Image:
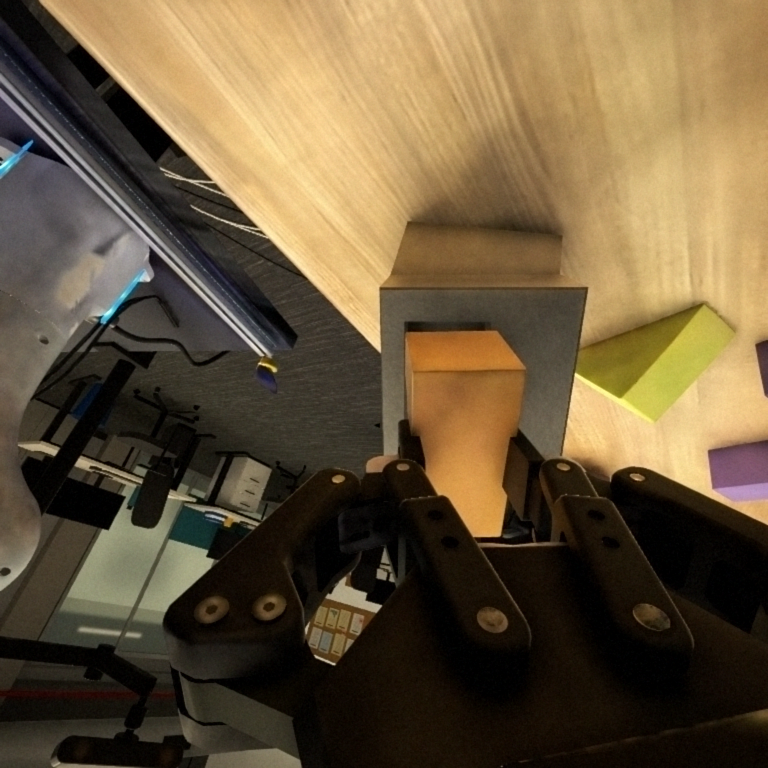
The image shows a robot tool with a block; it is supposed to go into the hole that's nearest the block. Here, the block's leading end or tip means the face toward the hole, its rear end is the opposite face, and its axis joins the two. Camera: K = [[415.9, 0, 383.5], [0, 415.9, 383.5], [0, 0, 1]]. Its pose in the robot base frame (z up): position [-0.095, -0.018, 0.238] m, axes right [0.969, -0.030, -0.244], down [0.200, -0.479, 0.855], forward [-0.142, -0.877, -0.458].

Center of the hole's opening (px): (444, 399)
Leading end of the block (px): (445, 410)
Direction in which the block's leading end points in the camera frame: [-0.02, -0.45, 0.89]
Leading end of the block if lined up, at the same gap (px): (444, 415)
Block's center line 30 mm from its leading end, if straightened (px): (446, 443)
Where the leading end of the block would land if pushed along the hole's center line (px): (445, 395)

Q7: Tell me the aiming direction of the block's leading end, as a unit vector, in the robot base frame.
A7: [-0.23, -0.56, -0.79]

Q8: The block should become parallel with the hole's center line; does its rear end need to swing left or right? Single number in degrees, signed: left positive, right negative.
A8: 7

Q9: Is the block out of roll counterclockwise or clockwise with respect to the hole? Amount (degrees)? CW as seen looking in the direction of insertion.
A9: Clockwise, 1°

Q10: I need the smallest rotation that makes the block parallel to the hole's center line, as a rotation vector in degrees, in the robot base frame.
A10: [-4, -6, 6]

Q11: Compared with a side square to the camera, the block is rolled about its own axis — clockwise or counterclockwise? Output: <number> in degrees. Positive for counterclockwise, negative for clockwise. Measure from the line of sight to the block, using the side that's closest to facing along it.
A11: -17

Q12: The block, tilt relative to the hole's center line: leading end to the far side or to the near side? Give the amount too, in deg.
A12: Near side, 6°

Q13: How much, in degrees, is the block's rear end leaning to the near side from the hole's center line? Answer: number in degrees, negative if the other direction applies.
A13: -6

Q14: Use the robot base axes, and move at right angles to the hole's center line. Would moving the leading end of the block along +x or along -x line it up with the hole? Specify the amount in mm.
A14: 0.0 mm

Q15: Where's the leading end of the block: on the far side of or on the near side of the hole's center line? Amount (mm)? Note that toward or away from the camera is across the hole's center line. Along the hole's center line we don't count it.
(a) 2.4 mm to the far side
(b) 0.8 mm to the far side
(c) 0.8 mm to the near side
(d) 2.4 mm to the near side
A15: d

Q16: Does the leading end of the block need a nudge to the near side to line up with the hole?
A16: No

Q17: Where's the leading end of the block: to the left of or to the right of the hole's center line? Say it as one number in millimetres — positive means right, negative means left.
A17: 0.5
